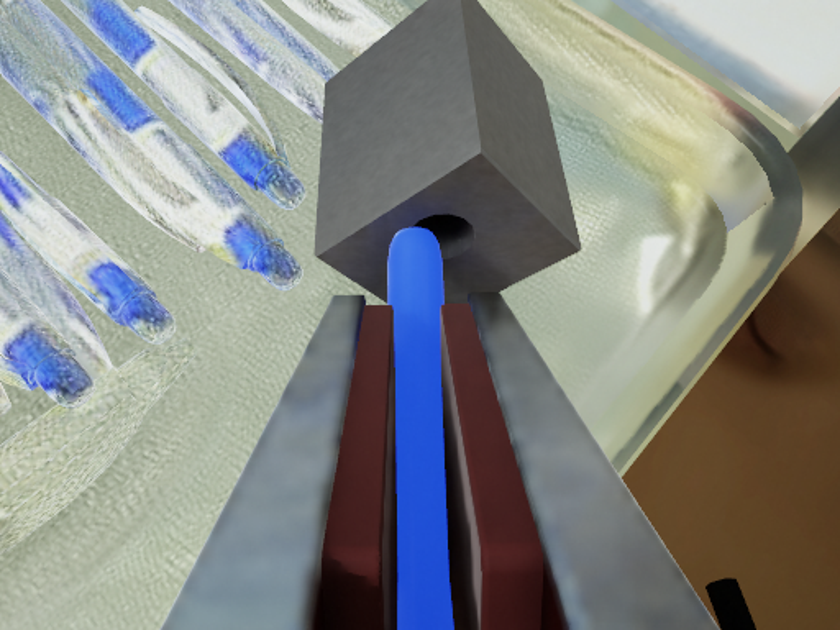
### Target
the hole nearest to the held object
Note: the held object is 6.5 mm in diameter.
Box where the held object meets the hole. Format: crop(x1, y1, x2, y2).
crop(180, 90, 620, 530)
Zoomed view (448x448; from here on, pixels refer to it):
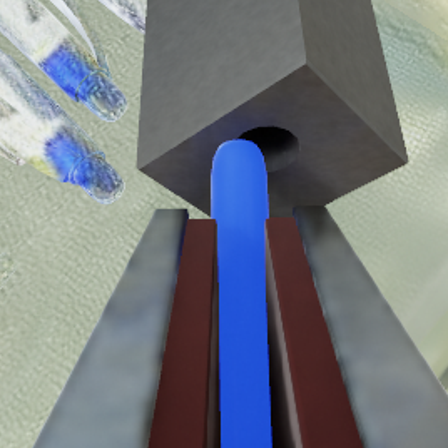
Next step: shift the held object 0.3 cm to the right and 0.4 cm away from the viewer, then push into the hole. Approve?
Not yet. Tilt the held object's back end 12° toward the viewer, pivoting on its leading end. Then make that move, and guide it straight in.
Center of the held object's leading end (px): [238, 146]
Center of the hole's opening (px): [265, 150]
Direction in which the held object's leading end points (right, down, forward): [-0.03, -0.92, 0.40]
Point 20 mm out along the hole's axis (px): [276, 288]
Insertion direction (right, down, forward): [-0.04, -0.81, 0.58]
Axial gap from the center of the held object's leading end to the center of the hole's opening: 0.2 cm
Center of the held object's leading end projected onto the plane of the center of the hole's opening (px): [237, 131]
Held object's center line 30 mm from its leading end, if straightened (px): [249, 384]
